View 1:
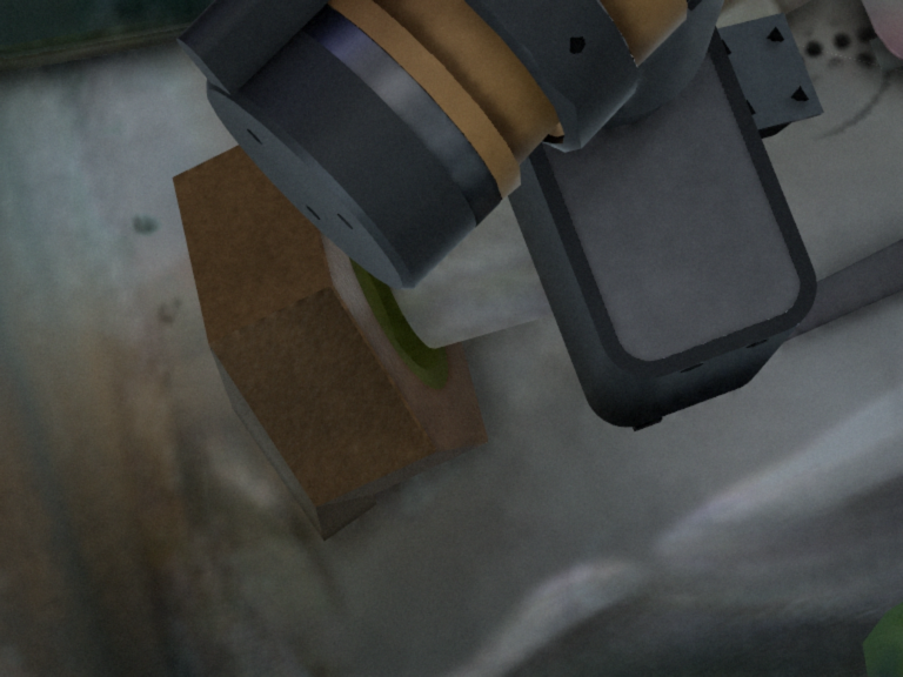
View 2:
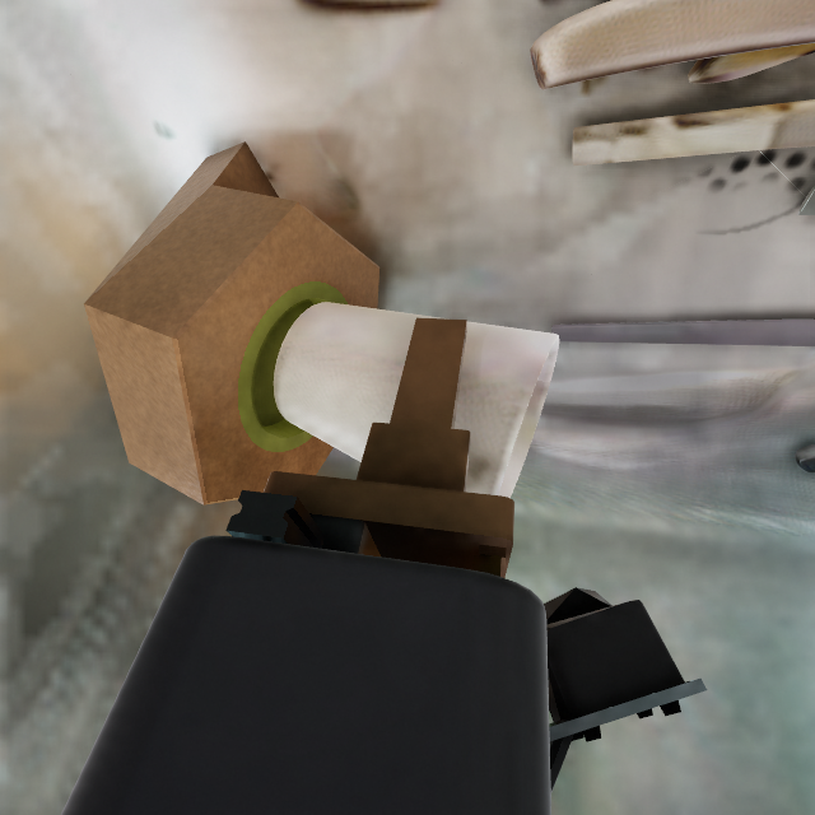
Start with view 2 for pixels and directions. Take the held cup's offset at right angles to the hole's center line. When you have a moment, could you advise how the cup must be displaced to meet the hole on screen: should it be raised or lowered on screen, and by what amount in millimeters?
Lowered, 3.1 mm
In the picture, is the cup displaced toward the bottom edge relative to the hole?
No
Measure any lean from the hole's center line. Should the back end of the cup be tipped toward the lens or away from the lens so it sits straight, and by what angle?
Toward the lens, 3°
